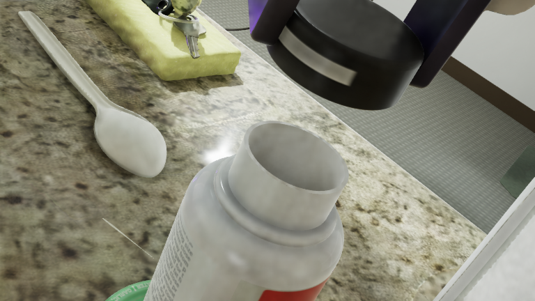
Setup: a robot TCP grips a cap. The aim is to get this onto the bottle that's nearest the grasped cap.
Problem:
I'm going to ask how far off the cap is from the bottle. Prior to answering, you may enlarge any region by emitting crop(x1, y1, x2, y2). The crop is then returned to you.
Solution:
crop(180, 0, 470, 290)
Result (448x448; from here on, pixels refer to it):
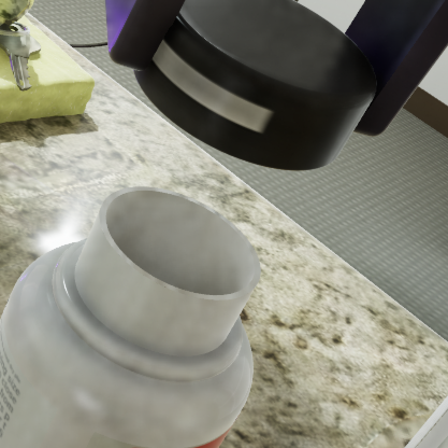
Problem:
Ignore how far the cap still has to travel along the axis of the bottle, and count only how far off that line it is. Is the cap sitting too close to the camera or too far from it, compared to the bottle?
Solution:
Too far
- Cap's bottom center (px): (237, 101)
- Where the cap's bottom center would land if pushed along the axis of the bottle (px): (183, 210)
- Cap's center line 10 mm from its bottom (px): (261, 52)
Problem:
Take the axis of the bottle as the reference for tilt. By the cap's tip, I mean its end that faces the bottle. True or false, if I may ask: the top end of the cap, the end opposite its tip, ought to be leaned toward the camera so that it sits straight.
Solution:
False
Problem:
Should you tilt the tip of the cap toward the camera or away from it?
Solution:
toward
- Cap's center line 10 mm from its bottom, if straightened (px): (262, 51)
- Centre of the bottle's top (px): (181, 239)
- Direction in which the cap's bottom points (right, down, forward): [-0.35, 0.74, 0.57]
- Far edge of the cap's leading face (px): (258, 61)
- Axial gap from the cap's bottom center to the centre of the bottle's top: 24.7 mm
